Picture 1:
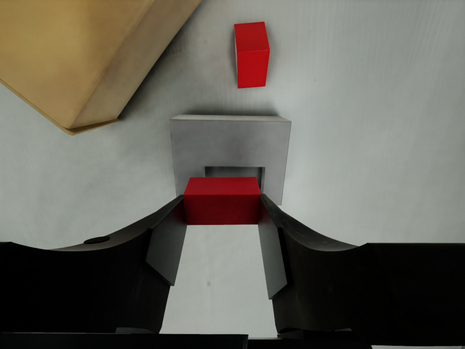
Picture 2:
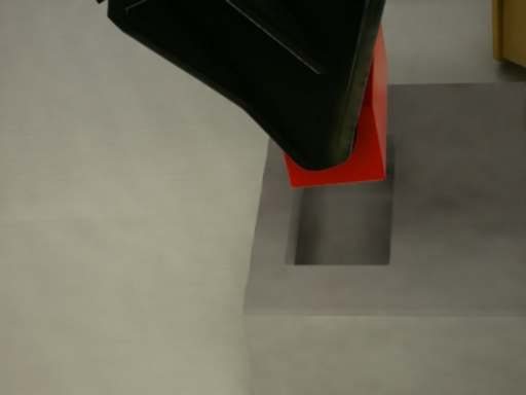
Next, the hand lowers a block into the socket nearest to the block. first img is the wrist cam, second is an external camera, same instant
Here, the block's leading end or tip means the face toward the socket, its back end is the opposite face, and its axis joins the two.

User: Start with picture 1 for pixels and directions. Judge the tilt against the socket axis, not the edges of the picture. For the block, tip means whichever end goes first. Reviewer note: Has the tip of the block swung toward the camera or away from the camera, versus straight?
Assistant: The tip has swung 5° toward the camera.

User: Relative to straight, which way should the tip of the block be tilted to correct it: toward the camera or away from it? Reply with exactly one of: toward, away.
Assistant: away

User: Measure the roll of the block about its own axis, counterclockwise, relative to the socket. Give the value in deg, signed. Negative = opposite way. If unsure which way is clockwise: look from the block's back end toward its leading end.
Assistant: 1

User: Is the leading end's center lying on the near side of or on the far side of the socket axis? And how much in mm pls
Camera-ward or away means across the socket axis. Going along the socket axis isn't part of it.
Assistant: 0.5 mm to the near side
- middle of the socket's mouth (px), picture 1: (233, 181)
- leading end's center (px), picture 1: (223, 190)
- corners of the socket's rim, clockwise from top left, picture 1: (202, 166), (265, 166), (263, 196), (203, 195)
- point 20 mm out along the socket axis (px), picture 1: (234, 192)
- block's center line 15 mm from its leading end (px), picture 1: (222, 201)
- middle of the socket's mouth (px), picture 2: (342, 196)
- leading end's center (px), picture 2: (341, 124)
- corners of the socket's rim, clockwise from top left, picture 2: (300, 136), (396, 134), (389, 265), (284, 265)
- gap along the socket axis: 19.4 mm
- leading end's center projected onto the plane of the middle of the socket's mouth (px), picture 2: (346, 177)
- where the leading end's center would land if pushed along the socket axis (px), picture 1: (224, 181)
